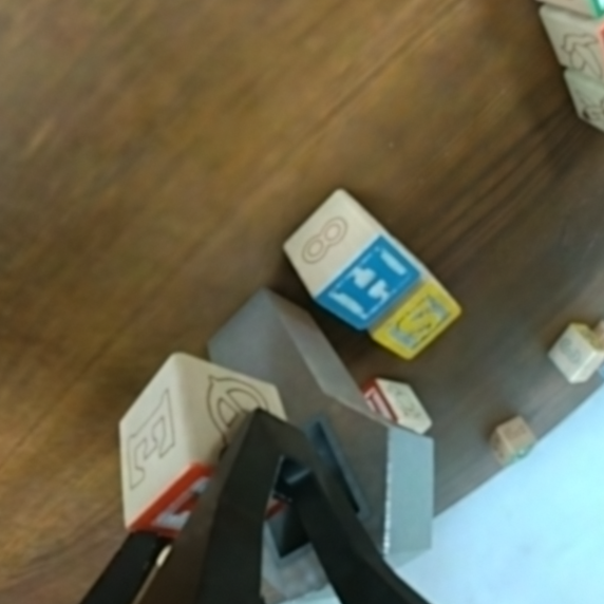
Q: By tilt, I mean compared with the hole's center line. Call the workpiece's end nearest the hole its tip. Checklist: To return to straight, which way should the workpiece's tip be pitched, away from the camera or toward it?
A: The tip should be pitched 8° away from the camera.
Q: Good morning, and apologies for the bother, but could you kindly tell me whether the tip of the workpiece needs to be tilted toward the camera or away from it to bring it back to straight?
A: Away
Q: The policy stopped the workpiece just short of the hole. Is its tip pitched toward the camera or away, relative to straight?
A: Its tip is pitched toward the camera.
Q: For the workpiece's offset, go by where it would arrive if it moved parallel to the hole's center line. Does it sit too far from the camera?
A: No.
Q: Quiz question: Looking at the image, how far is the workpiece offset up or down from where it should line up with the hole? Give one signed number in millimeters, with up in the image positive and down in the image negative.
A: +4.7 mm
